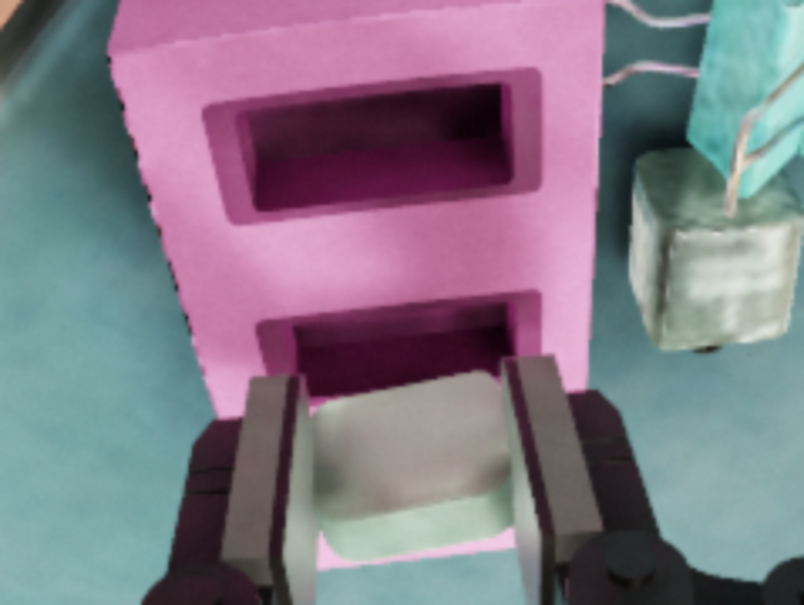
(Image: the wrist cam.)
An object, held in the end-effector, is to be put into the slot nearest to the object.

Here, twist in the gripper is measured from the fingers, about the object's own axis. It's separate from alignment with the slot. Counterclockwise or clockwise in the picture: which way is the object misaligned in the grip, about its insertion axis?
counterclockwise

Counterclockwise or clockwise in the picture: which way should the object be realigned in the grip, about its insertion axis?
clockwise

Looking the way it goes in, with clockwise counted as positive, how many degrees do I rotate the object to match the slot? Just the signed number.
+7.7

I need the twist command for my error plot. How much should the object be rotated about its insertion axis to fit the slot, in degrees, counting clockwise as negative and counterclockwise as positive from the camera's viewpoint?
-7.7°

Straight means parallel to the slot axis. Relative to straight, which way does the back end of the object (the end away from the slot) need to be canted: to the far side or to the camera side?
Far side

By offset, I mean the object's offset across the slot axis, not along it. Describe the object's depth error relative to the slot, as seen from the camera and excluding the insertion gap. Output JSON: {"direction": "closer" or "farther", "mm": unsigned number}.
{"direction": "farther", "mm": 3.0}

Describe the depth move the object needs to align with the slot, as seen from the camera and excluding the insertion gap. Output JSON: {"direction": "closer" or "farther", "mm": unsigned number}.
{"direction": "closer", "mm": 3.0}
